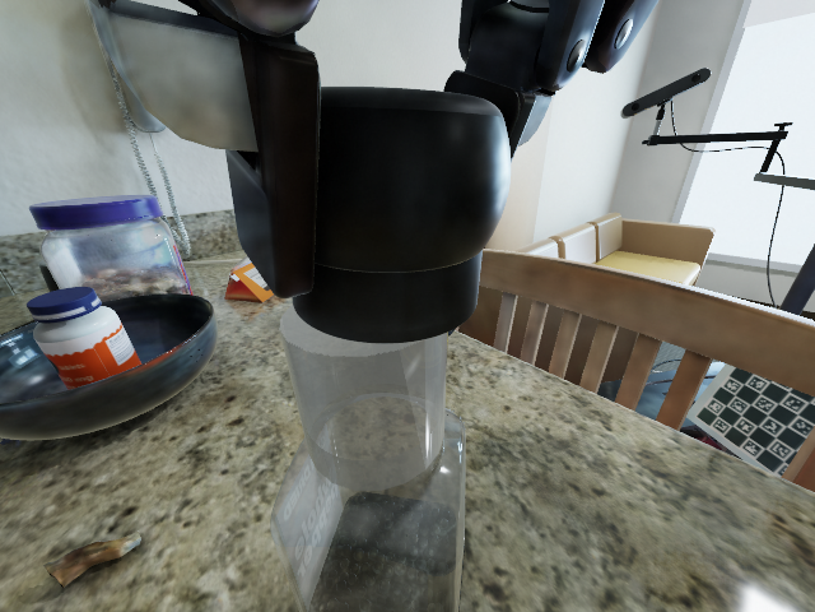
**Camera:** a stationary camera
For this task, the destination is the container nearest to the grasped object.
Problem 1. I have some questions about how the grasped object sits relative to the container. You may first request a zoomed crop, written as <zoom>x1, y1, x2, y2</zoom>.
<zoom>160, 20, 570, 430</zoom>
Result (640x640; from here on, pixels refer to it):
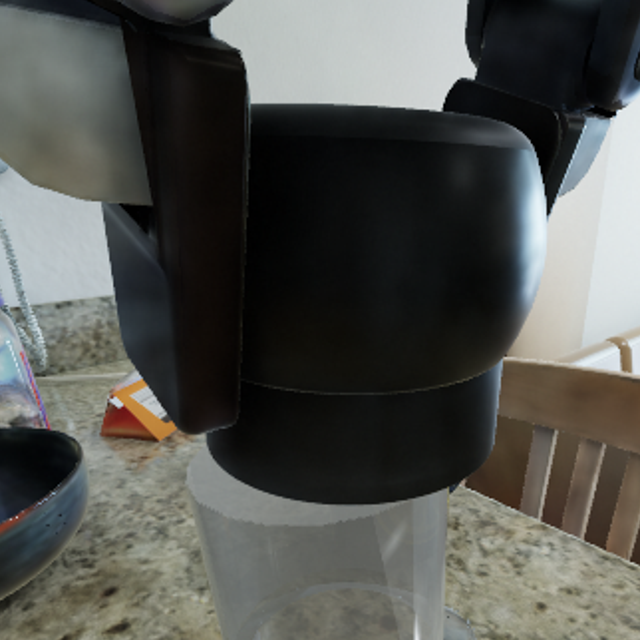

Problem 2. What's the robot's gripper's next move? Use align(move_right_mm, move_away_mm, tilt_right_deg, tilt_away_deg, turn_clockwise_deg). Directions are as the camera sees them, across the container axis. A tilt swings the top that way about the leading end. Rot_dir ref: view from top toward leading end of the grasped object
align(-5.9, -4.3, -3, 4, 0)

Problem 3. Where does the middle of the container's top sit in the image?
(320, 452)

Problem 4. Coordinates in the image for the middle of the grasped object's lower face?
(353, 424)

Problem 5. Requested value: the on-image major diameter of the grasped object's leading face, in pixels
286 px

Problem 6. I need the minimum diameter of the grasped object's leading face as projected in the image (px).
132 px

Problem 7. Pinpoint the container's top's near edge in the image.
(320, 525)

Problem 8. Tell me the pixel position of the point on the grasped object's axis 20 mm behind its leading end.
(352, 305)

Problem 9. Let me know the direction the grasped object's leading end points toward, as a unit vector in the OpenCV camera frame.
[-0.03, 0.87, 0.49]

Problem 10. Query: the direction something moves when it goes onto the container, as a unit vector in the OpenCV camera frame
[0.03, 0.90, 0.43]

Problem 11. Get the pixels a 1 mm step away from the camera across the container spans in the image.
2.6

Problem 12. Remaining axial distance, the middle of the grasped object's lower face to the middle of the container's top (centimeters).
0.3 cm

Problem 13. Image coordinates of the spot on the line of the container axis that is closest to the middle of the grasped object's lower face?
(318, 437)

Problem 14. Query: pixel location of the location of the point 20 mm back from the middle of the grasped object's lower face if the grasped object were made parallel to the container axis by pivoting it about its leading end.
(345, 304)

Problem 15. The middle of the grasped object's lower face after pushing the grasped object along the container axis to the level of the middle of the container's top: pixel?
(354, 439)

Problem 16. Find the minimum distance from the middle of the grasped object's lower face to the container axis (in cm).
0.7 cm
